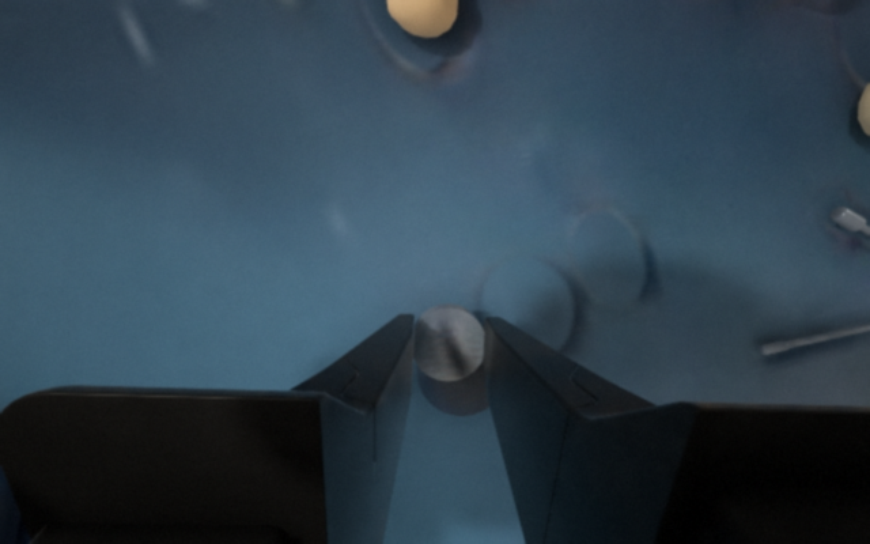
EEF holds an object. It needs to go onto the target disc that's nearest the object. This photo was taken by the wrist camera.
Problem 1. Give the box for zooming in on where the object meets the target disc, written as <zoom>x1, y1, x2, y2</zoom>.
<zoom>230, 120, 570, 460</zoom>
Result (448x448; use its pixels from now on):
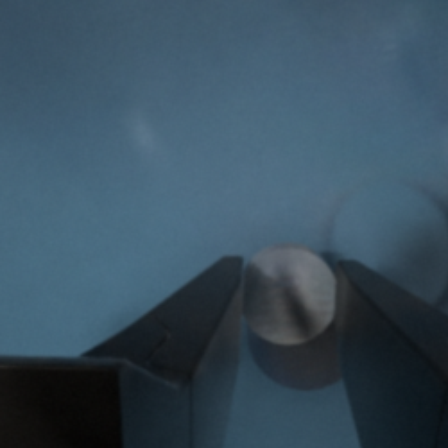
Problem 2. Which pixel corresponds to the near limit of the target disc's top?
[292, 275]
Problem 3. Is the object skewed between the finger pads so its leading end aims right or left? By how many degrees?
left, 0.3°
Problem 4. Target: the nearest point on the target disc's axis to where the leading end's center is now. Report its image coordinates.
[315, 362]
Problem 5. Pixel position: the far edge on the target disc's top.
[321, 388]
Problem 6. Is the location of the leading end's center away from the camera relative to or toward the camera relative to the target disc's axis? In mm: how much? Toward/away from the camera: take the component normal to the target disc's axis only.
toward, 17.2 mm
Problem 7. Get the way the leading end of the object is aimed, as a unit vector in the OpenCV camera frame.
[-0.04, -0.12, 0.99]
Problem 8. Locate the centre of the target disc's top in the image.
[307, 332]
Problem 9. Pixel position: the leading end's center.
[286, 288]
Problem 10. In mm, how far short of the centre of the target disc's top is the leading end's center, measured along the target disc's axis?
19.1 mm
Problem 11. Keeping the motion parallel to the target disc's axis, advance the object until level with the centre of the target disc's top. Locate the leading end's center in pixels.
[282, 269]
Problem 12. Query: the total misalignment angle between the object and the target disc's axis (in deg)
2.1°
